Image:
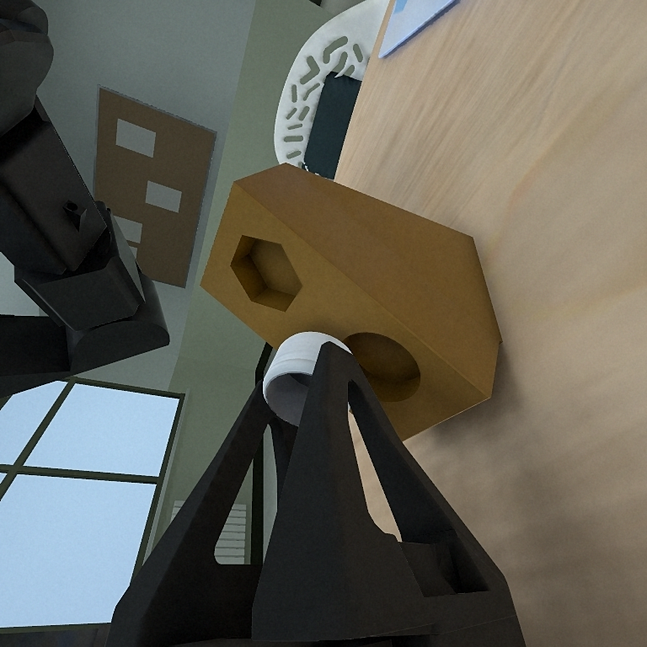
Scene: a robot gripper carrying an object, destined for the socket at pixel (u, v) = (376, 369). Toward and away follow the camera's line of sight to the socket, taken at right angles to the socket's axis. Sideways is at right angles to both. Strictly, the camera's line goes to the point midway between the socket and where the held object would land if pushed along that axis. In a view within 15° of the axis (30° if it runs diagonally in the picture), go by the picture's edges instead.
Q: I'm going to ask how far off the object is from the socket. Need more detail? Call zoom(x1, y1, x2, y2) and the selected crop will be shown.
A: zoom(220, 220, 490, 490)
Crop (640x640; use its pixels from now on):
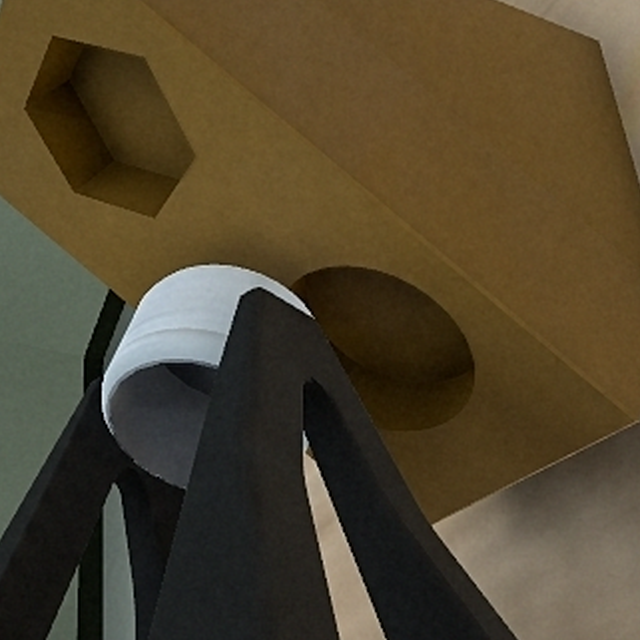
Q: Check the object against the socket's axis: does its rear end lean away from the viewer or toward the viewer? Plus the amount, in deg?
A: Toward, 7°
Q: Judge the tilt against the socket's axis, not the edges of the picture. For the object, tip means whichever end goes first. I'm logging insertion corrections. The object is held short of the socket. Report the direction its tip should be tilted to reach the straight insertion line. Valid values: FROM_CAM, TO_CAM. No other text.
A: TO_CAM
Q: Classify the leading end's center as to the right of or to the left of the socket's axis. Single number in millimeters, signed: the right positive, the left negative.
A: -21.0
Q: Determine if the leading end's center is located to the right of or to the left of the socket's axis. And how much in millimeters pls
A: Left, 21.0 mm
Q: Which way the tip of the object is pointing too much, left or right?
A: It points too much to the left.
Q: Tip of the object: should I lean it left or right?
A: Right.
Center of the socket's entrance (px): (370, 352)
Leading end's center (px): (231, 335)
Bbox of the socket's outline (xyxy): [276, 266, 475, 431]
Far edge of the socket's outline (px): (328, 406)
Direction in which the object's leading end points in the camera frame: [0.21, -0.57, 0.80]
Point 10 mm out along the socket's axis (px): (348, 392)
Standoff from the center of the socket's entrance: 8.0 mm
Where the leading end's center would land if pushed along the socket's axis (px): (252, 308)
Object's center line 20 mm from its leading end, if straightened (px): (170, 416)
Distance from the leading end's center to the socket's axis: 22.1 mm
